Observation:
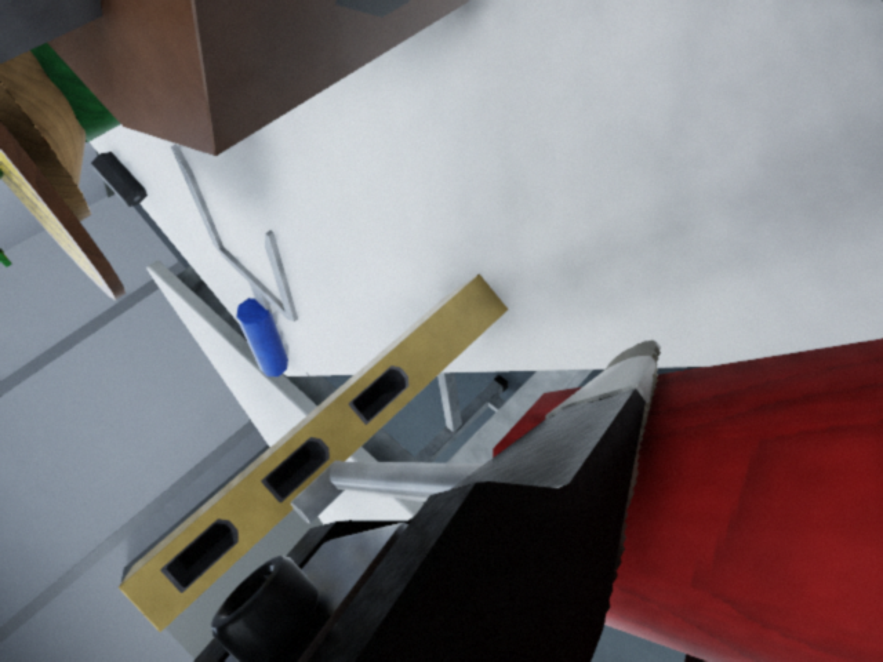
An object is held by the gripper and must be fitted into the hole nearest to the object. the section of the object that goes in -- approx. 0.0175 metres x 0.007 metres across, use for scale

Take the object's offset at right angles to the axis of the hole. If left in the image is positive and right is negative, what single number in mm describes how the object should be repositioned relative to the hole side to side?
+3.7 mm
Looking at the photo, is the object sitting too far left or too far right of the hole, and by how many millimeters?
Too far right, 3.7 mm
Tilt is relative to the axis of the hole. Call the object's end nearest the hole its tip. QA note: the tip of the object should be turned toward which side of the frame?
Right
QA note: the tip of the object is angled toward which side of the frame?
Left
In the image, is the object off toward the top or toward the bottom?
Bottom
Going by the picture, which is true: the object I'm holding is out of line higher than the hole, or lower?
lower
